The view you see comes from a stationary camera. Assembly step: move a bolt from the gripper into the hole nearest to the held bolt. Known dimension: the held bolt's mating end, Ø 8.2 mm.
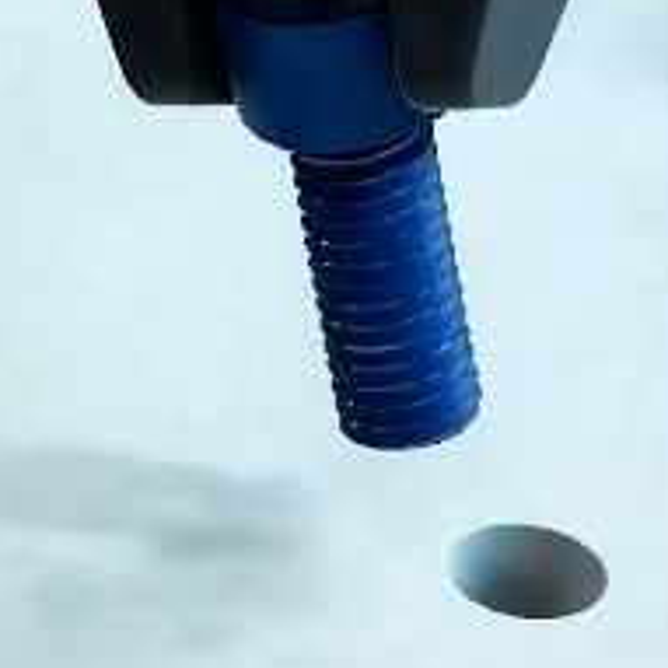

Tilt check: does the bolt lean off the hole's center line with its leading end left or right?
right
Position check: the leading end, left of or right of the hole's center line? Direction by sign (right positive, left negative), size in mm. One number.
-8
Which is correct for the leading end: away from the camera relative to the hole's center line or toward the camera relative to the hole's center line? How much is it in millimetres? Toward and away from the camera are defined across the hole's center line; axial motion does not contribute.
away, 2 mm
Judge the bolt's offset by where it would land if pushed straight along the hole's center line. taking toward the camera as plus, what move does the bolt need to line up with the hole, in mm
+2 mm
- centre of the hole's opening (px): (525, 569)
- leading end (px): (412, 418)
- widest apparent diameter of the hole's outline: 161 px
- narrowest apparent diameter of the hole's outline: 91 px
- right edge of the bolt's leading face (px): (485, 411)
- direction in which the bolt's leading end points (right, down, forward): [0.16, 0.86, 0.48]
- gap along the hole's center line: 8 mm
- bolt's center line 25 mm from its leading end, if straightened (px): (467, 34)
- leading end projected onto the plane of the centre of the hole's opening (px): (395, 532)
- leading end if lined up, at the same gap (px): (543, 455)
